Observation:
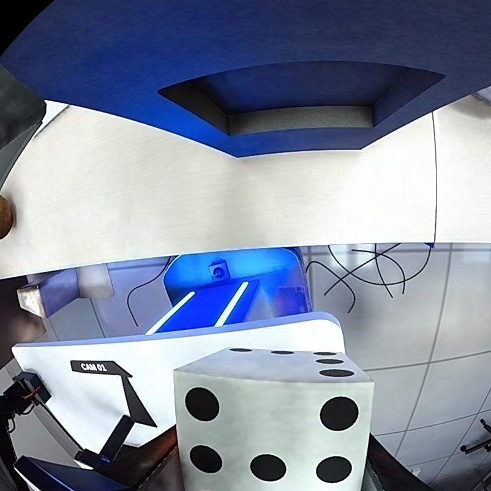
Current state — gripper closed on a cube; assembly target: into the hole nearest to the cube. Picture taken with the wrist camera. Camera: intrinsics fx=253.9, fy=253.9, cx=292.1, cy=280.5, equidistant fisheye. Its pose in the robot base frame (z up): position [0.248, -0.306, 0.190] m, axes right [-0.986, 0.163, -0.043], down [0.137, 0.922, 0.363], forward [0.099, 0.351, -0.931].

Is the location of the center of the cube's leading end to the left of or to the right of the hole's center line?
left
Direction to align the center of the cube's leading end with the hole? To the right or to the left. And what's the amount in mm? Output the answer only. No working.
15 mm right
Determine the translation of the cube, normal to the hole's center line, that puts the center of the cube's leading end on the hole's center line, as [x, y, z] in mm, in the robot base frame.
[-14.2, 1.3, -5.9]
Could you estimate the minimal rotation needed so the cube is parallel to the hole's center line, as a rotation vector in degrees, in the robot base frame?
[-29, 3, 4]
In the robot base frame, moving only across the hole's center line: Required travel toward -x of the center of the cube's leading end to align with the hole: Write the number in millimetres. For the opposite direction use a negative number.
14
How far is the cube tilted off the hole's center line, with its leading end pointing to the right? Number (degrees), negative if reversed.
6
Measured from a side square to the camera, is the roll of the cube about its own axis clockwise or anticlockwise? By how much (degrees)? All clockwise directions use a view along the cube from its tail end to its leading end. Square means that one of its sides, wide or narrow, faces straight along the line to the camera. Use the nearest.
5° anticlockwise
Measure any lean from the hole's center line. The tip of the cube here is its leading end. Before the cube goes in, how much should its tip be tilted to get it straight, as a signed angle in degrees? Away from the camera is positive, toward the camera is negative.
-28°
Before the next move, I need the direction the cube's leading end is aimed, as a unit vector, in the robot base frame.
[-0.15, -0.86, -0.48]
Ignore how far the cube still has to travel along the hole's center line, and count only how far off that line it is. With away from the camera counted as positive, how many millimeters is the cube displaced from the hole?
-5 mm
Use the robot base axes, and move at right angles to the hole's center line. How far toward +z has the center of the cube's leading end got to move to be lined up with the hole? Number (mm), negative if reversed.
-6
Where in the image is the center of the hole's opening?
[301, 106]
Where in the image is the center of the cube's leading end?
[278, 359]
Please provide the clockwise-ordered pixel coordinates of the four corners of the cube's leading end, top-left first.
[171, 368], [226, 345], [342, 350], [376, 379]
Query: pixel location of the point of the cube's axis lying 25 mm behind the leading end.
[277, 420]
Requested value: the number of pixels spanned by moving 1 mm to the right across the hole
3.2
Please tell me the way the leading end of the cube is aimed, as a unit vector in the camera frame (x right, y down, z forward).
[0.03, -0.99, 0.13]
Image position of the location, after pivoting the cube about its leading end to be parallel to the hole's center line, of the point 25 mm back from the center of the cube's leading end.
[284, 403]
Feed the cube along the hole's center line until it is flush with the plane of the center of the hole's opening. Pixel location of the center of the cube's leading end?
[252, 105]
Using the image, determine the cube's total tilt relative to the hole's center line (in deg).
29
